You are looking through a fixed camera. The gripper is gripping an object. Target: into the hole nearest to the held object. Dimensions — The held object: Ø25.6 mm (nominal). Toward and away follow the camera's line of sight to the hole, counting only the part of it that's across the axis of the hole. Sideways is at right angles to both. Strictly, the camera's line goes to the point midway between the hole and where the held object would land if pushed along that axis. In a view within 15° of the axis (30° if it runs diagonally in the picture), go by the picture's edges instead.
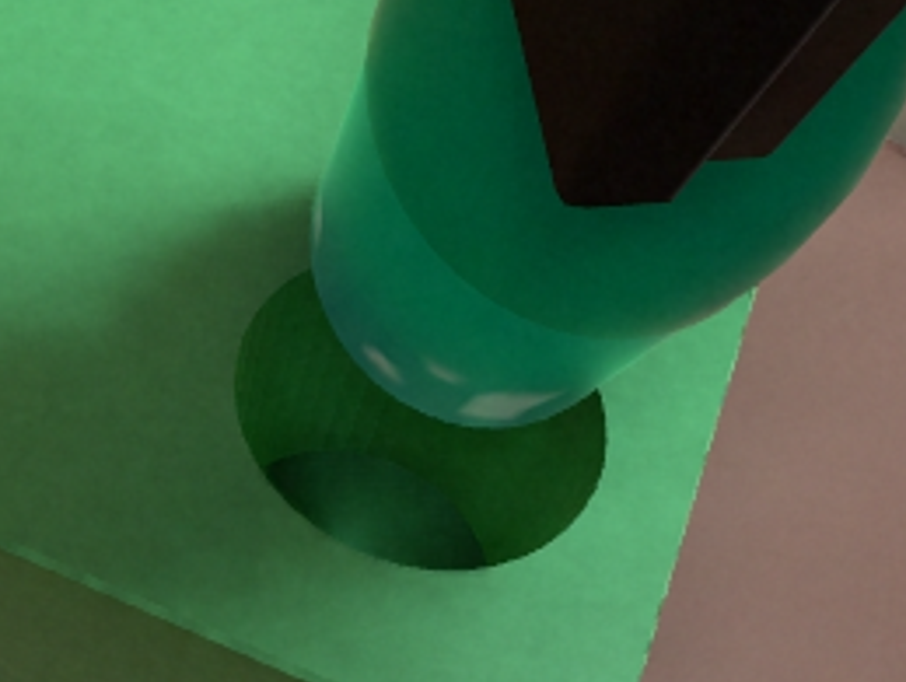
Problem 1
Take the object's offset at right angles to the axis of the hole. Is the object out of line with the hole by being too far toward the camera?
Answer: No
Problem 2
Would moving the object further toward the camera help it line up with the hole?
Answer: Yes
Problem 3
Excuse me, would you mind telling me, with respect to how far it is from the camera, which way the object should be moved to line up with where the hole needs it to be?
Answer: Nearer the camera
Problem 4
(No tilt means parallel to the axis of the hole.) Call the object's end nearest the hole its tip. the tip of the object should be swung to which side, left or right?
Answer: right
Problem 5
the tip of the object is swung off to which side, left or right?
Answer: left
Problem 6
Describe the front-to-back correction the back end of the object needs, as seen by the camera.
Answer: Leaning away from the camera
